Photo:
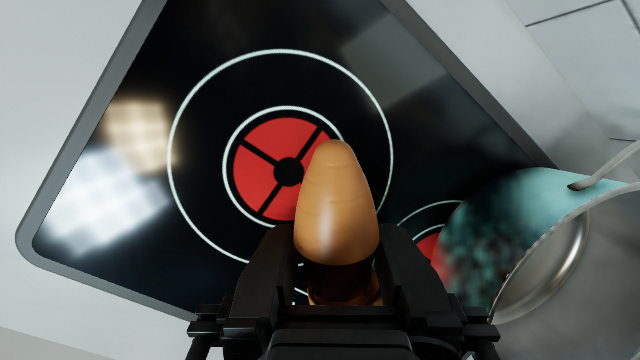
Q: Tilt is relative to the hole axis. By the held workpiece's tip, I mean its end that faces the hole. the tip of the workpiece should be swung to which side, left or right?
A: right
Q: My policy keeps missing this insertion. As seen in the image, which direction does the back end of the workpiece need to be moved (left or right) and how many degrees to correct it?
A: Left, 7 degrees
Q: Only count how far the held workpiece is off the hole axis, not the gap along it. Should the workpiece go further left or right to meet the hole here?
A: right
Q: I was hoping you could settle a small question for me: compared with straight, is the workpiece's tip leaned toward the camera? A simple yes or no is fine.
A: No
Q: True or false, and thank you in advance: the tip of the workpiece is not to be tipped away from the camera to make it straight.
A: True
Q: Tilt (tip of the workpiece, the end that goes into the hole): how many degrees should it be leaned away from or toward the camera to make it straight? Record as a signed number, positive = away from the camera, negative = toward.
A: -4°
